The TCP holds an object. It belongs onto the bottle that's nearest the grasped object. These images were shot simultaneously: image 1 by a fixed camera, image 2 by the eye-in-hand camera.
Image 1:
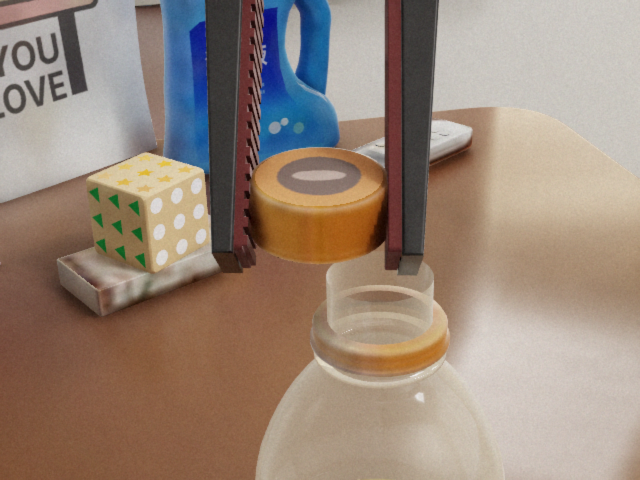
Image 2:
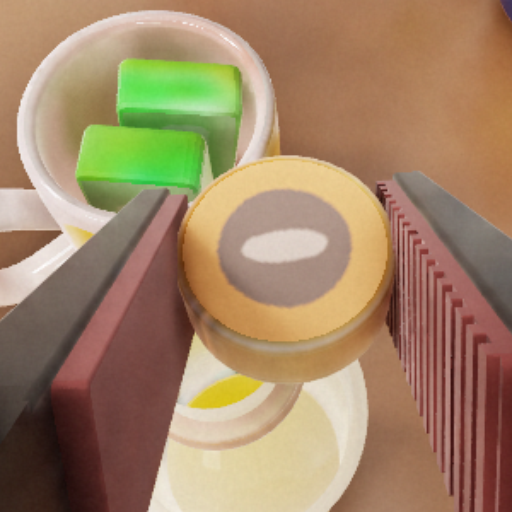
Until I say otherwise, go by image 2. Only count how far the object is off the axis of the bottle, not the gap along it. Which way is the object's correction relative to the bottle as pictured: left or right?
Left
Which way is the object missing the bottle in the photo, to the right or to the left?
It's missing it to the right.
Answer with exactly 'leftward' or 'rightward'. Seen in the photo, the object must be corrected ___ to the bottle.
leftward
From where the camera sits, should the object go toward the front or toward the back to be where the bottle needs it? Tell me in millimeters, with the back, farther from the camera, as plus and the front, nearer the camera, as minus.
-0.9 mm
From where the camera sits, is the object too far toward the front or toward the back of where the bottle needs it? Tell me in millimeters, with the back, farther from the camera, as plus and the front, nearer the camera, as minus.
+0.9 mm
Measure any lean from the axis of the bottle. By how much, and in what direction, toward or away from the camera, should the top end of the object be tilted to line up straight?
5° toward the camera
